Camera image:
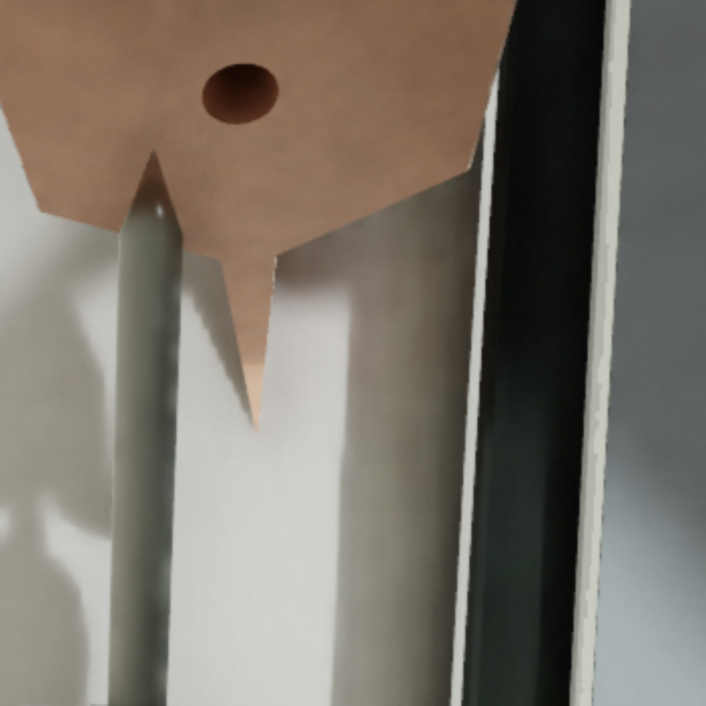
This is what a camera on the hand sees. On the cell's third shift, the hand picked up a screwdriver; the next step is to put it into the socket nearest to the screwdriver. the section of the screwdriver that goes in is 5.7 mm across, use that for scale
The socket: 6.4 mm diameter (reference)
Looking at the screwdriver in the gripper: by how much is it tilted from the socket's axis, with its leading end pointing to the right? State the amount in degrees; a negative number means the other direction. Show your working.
Leading end at (153, 146)
30 mm back along its center line: (140, 519)
If it were straight, that would be at (142, 504)
The difference has a component of 3.1 px to the left
At about 11.35 px/mm, that's 3.1 / 11.35 = 0.3 mm
Its tail end leans asin(0.3 / 30) = 1° that way, so its leading end points to the right
Answer: 1
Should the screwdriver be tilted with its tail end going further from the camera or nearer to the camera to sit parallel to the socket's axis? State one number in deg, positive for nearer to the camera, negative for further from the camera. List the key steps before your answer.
If it were straight, the screwdriver would be seen about 54° from end-on
It's seen about 63° from end-on
Its tail end leans 63 - 54 = 9° further from the camera, so its leading end points nearer to the camera
Answer: 9
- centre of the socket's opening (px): (240, 95)
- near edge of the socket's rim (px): (242, 62)
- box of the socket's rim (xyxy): [201, 63, 278, 124]
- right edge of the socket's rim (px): (278, 94)
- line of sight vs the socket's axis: 52 degrees
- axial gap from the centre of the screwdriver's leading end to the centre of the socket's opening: 4.3 mm
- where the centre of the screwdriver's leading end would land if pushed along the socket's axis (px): (155, 94)
